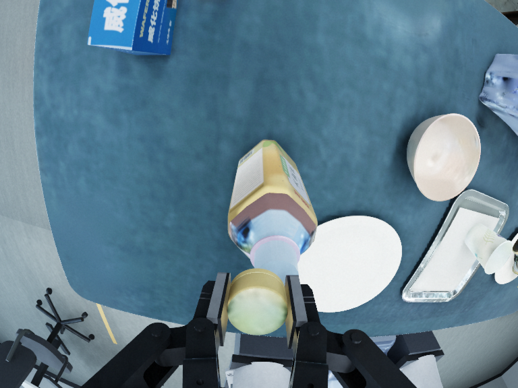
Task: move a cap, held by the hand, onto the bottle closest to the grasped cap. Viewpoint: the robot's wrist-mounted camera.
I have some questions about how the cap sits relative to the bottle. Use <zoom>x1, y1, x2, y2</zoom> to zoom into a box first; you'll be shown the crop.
<zoom>170, 228, 330, 388</zoom>
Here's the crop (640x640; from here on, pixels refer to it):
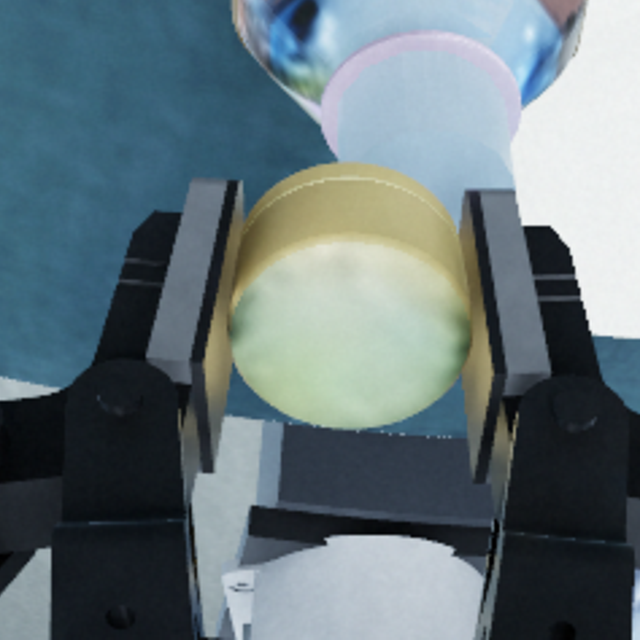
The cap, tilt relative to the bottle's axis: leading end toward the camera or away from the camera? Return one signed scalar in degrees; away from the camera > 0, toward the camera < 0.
15
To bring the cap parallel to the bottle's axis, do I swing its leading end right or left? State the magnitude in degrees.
right, 1°
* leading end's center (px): (349, 258)
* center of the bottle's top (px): (428, 196)
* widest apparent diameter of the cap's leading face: 222 px
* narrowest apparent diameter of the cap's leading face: 184 px
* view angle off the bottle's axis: 43°
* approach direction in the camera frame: [0.01, -0.42, 0.91]
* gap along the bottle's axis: 13.2 mm
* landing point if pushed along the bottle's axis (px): (350, 196)
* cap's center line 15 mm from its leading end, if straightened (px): (348, 337)
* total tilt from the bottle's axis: 15°
